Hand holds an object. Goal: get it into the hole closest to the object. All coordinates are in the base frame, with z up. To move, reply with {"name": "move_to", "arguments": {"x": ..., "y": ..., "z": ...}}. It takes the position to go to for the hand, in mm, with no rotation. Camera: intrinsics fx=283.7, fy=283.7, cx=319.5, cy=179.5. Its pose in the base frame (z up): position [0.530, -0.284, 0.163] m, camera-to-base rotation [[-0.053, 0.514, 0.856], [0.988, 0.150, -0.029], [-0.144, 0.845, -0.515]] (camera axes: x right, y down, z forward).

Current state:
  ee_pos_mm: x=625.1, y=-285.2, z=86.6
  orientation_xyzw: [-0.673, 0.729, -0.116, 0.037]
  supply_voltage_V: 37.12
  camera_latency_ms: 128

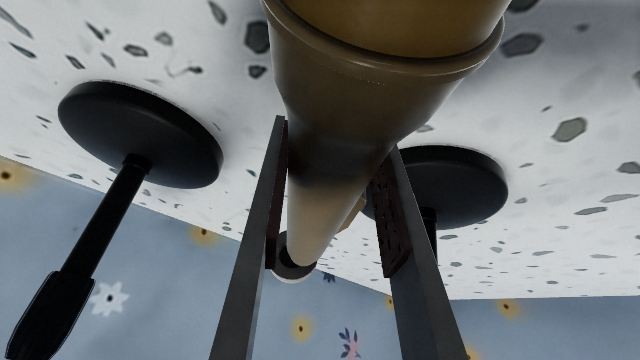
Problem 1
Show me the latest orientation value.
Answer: [-0.673, 0.729, -0.116, 0.037]
